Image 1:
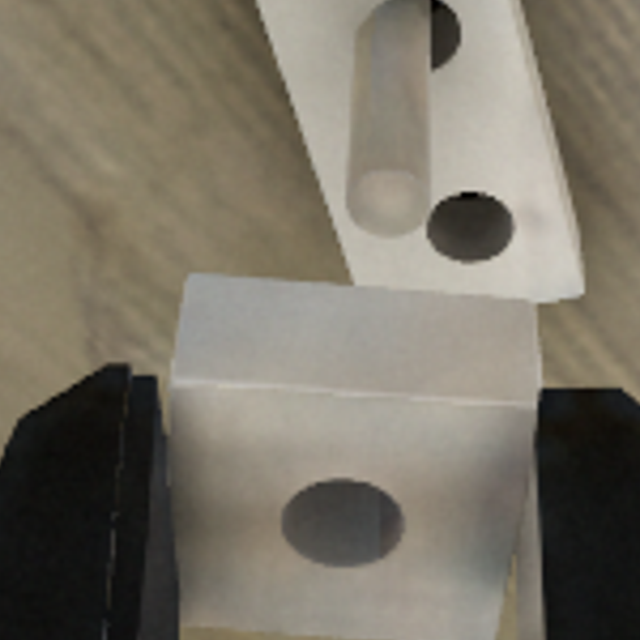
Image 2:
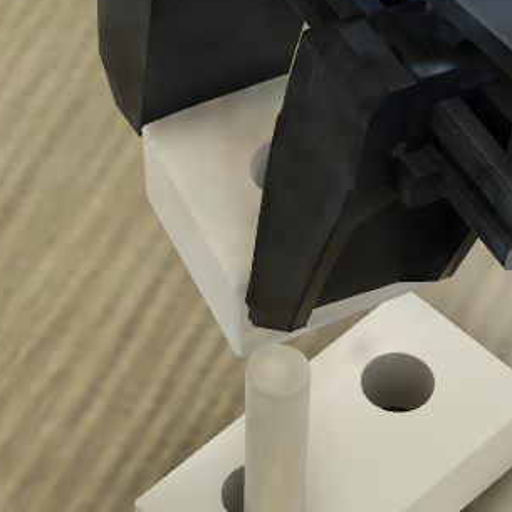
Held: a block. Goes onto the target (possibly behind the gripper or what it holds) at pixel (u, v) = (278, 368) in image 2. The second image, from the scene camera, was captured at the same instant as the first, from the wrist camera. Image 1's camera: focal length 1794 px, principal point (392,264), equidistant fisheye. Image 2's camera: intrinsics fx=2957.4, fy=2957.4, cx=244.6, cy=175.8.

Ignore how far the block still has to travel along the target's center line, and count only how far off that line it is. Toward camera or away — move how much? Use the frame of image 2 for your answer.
2.8 mm away from the camera.

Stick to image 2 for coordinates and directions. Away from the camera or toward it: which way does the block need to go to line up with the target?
away

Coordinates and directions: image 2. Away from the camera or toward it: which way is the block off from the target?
toward

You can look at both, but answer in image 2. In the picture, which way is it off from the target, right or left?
right

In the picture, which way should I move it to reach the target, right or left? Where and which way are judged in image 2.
left

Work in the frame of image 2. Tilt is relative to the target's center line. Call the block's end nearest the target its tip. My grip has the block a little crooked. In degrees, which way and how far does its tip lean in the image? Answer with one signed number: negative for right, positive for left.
-2°

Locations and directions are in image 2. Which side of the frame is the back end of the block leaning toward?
Left
